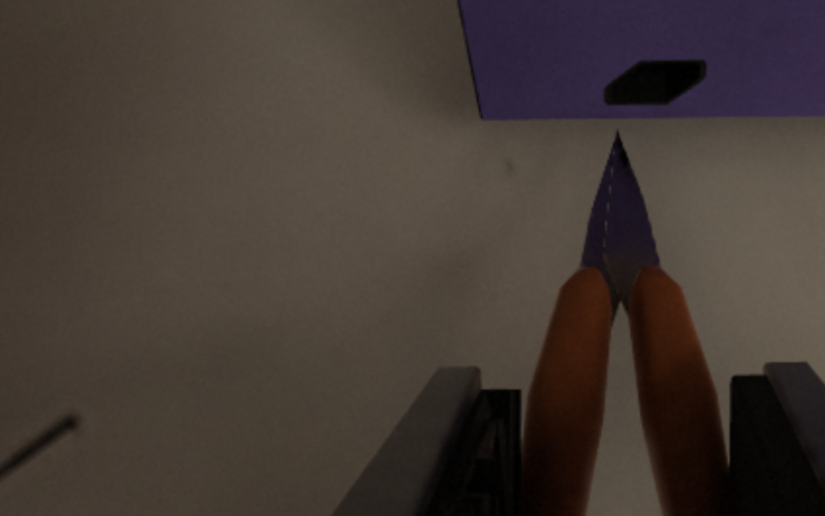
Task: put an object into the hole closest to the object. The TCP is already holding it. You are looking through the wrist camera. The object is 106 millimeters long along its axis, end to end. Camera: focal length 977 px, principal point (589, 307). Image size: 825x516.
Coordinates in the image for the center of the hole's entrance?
(654, 83)

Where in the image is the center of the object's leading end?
(616, 134)

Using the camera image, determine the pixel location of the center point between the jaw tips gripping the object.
(623, 475)

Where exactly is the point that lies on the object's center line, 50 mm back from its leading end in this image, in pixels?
(624, 473)

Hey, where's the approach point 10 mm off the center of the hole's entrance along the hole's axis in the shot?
(656, 148)

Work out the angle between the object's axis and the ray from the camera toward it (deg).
38 degrees

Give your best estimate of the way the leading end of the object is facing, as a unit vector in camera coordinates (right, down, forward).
[0.00, -0.75, 0.66]

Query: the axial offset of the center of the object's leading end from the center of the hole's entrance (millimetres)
3.6 mm

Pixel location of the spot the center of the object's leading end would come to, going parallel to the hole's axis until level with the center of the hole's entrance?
(616, 111)

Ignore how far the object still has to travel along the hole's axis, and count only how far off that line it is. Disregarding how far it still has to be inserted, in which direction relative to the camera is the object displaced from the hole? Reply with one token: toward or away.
away

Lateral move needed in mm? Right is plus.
4.8 mm

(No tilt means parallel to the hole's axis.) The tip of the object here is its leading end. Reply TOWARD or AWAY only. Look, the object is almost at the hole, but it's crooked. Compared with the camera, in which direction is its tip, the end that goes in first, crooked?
AWAY

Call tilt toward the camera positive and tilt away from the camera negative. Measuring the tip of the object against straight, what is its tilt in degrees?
-14°
